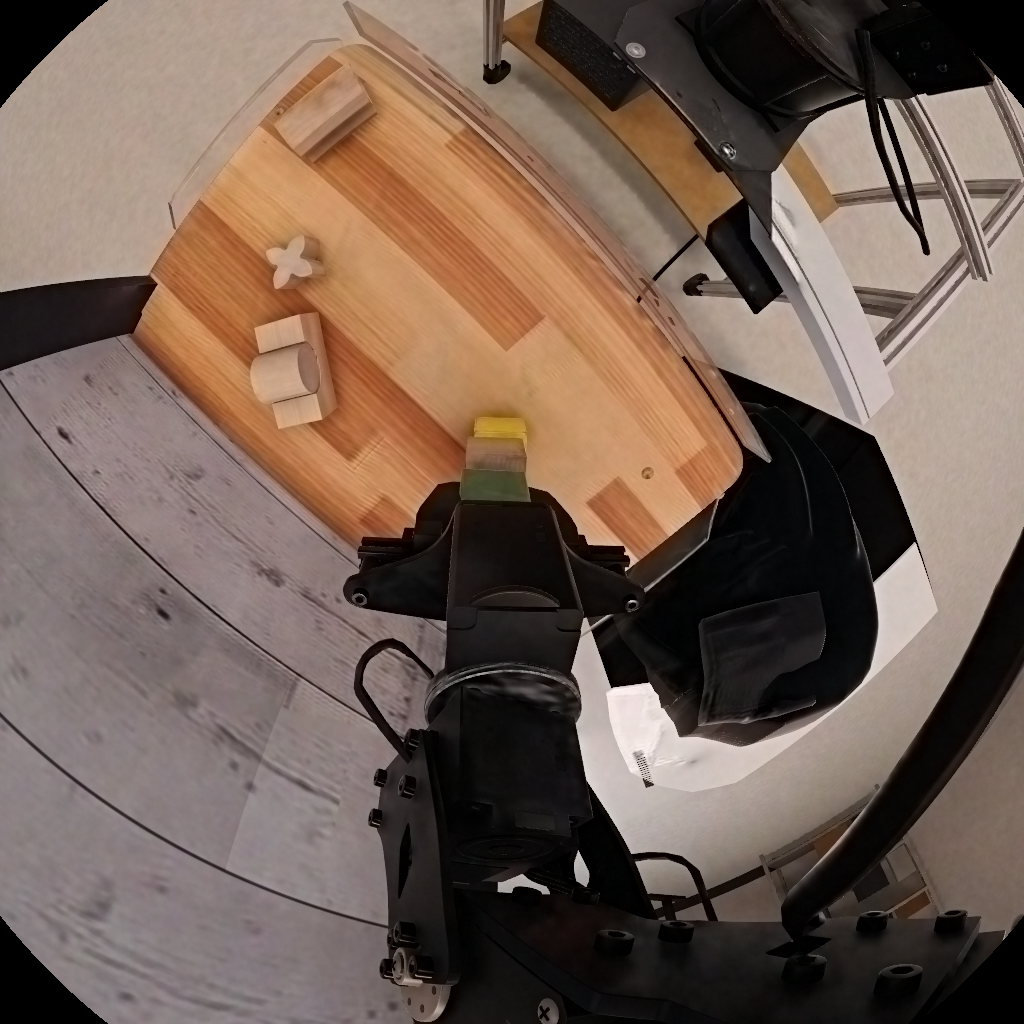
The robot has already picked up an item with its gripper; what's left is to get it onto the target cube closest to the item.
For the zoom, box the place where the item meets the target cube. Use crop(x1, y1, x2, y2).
crop(430, 440, 550, 560)
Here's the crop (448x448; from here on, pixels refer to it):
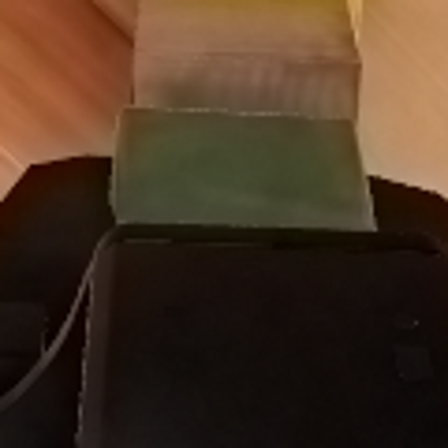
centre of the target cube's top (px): (242, 161)
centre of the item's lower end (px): (229, 213)
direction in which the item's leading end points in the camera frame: [-0.06, -0.53, 0.85]
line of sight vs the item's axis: 30 degrees
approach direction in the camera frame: [-0.05, -0.45, 0.89]
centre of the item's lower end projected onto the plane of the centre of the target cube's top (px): (228, 161)
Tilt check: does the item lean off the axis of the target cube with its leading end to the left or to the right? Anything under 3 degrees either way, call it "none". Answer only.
none
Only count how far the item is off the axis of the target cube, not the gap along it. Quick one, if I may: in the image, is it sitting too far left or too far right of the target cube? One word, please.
left
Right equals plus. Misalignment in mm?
-1.9 mm
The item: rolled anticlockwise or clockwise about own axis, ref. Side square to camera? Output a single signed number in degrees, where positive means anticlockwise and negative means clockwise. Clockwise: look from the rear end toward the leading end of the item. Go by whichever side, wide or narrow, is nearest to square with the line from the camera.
-6
